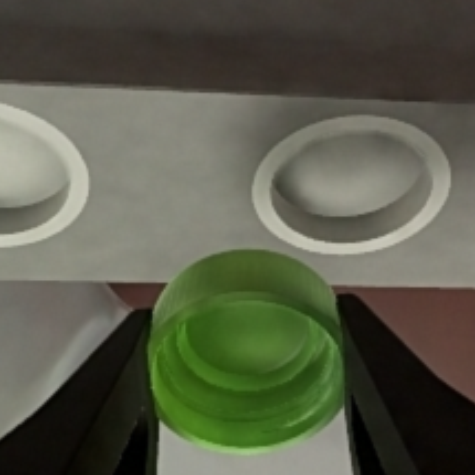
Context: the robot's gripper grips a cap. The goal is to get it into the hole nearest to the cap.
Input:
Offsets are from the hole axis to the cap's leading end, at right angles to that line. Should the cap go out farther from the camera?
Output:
Yes
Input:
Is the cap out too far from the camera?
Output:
No
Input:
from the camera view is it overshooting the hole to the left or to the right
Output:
to the left
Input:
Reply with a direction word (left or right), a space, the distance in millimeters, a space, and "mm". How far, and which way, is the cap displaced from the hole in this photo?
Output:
left 21 mm
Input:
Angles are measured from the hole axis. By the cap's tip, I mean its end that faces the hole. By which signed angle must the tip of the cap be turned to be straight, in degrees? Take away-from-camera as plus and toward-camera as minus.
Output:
-15°
